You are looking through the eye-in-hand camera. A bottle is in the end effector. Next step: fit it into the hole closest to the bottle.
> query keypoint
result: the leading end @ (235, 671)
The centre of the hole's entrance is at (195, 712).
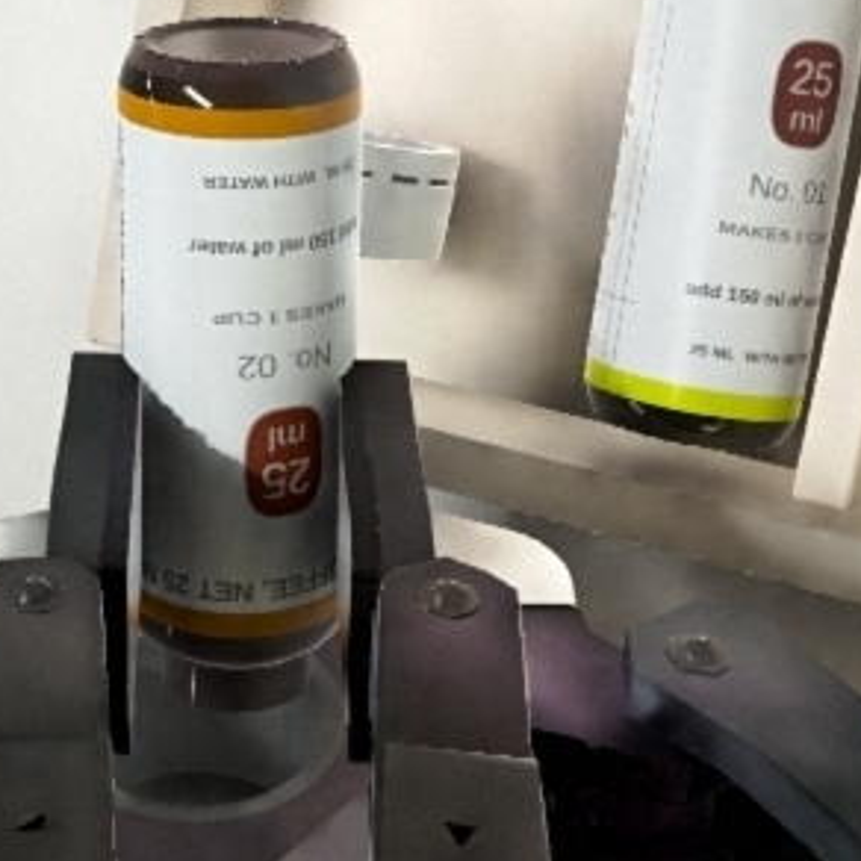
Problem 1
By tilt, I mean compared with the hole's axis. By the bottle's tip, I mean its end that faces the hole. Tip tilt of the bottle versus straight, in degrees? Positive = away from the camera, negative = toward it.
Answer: -9.1°
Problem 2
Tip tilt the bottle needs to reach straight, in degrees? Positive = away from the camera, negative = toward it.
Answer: +9.1°
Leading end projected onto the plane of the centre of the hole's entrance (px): (235, 701)
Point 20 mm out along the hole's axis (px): (193, 562)
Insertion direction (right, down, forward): [0.03, 0.89, 0.45]
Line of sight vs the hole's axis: 49.1°
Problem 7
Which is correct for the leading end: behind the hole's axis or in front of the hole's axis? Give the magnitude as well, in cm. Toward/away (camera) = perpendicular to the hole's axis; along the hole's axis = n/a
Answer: 0.2 cm behind
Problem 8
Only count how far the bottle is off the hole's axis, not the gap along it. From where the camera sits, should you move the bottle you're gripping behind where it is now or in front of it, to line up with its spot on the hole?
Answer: In front
